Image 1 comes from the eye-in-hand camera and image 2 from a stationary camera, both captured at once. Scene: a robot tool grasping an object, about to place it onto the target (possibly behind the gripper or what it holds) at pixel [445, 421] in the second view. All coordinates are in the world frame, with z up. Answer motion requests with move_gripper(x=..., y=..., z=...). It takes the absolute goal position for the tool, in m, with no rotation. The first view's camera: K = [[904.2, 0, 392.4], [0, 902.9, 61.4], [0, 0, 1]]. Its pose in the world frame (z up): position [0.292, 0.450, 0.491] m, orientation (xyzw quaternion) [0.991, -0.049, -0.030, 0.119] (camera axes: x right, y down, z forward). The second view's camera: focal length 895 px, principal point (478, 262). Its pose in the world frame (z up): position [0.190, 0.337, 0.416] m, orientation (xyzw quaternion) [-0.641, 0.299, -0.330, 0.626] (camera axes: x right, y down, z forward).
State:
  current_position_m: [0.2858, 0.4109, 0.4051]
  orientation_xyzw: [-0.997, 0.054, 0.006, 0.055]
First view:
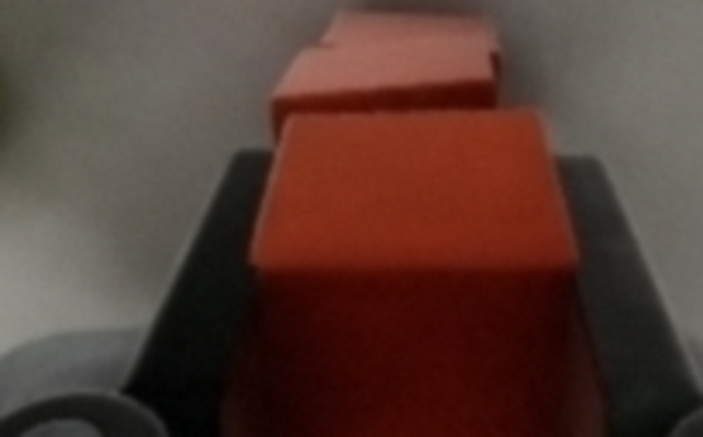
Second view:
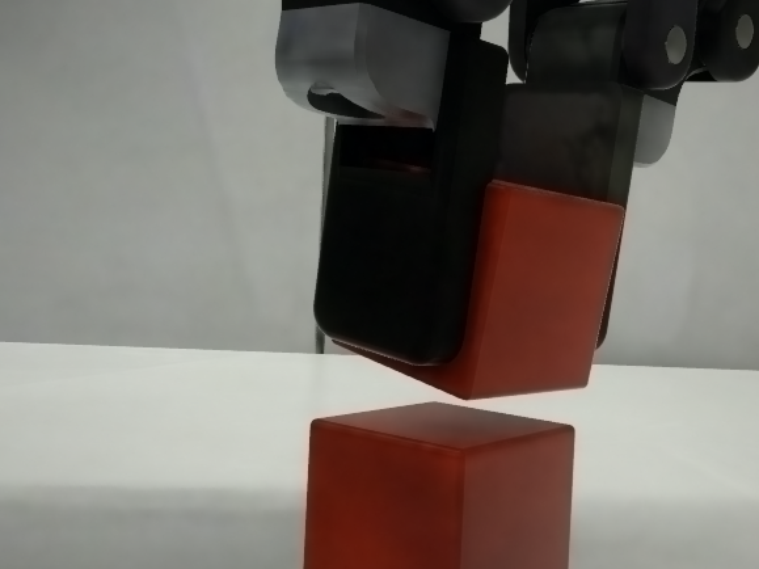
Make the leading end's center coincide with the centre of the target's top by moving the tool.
move_gripper(x=0.2829, y=0.4106, z=0.3980)
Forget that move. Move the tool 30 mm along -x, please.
move_gripper(x=0.2558, y=0.4109, z=0.4051)
